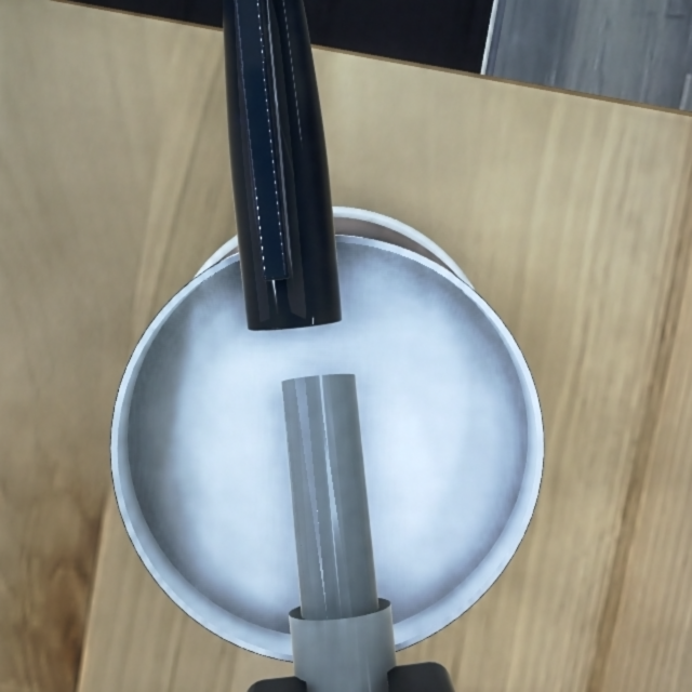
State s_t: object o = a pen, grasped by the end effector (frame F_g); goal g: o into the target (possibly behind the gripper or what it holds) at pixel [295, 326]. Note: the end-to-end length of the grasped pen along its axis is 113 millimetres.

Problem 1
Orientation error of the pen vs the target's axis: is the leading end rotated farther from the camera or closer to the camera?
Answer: farther

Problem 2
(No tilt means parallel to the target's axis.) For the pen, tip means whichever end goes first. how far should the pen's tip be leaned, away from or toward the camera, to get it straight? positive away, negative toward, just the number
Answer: -11°

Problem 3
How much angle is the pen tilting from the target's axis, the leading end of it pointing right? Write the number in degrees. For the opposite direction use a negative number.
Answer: 0

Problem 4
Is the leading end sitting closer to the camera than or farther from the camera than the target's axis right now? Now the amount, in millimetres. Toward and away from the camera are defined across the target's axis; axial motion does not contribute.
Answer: Hard to tell from this view: probably between 18.0 mm closer and 4.0 mm closer. I'd look again from closer, or from another side.
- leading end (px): (318, 378)
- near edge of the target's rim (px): (295, 328)
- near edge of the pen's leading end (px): (318, 375)
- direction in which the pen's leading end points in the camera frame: [-0.10, -0.99, 0.12]
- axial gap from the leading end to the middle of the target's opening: 6.1 mm
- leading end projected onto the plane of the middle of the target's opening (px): (313, 327)
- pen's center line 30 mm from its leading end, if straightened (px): (342, 621)
